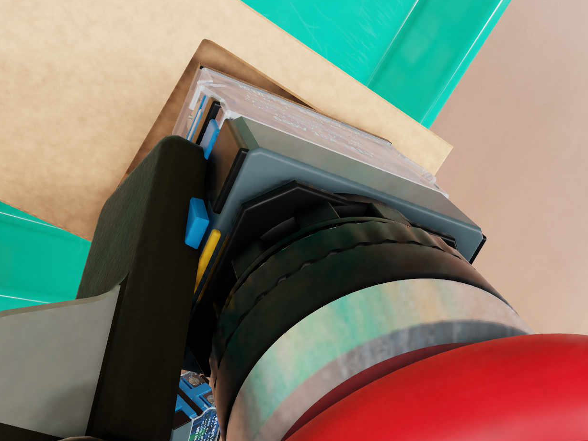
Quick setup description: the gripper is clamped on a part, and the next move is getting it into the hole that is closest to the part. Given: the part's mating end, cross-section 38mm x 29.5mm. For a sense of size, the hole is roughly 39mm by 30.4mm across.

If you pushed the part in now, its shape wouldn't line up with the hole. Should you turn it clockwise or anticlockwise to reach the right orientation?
Turn it clockwise.

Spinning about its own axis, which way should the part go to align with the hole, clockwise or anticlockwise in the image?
It should go clockwise.

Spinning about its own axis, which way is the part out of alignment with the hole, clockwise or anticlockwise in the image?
It's out anticlockwise.

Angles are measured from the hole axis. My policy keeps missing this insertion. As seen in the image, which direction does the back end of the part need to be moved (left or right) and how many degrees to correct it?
Right, 3 degrees

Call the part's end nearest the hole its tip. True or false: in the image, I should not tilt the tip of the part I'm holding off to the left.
False

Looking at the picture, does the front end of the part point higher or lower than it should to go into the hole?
higher

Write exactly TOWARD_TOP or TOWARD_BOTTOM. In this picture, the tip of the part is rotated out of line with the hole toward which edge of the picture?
TOWARD_TOP

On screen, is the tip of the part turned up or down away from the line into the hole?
up

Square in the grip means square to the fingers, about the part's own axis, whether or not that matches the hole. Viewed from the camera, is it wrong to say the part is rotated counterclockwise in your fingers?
No

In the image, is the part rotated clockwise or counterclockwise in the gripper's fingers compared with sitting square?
counterclockwise
